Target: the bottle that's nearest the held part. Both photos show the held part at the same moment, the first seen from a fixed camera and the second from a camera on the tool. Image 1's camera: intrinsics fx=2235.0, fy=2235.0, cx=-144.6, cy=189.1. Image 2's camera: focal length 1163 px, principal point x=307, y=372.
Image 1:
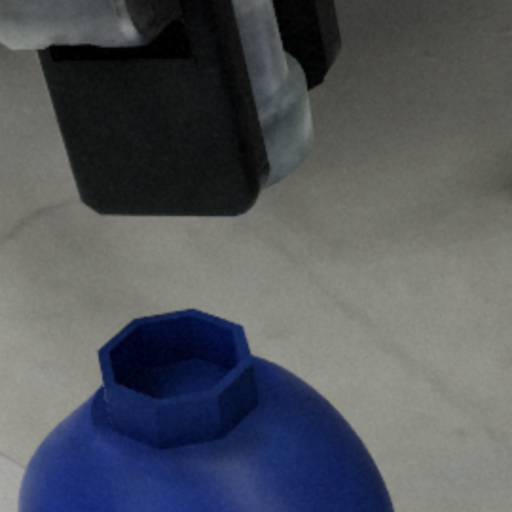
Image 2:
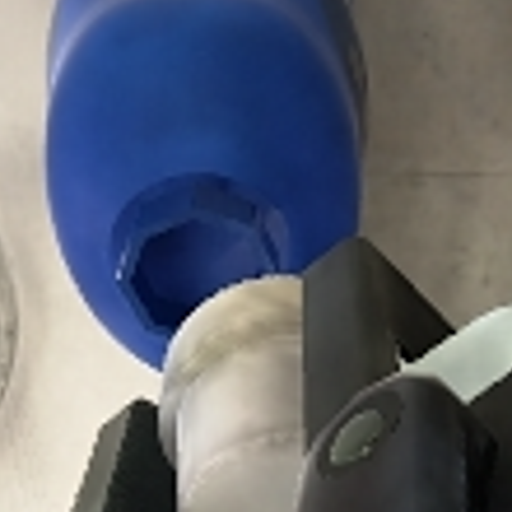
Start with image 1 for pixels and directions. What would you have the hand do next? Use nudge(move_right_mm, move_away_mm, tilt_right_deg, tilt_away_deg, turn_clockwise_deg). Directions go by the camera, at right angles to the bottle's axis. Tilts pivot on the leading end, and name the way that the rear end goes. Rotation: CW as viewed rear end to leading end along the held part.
nudge(-8.0, -5.9, 1, -1, 0)
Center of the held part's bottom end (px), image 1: x=209, y=151
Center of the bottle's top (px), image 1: x=173, y=355
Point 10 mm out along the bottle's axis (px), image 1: x=163, y=290
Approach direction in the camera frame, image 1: [0.20, 0.83, 0.52]
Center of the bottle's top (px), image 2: x=198, y=280
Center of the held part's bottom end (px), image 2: x=283, y=379
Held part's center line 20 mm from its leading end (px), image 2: x=288, y=502
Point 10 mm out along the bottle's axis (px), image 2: x=195, y=323
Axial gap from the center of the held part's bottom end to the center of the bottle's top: 24.8 mm
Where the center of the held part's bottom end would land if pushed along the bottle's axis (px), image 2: x=278, y=265
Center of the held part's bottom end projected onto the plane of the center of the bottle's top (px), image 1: x=233, y=318
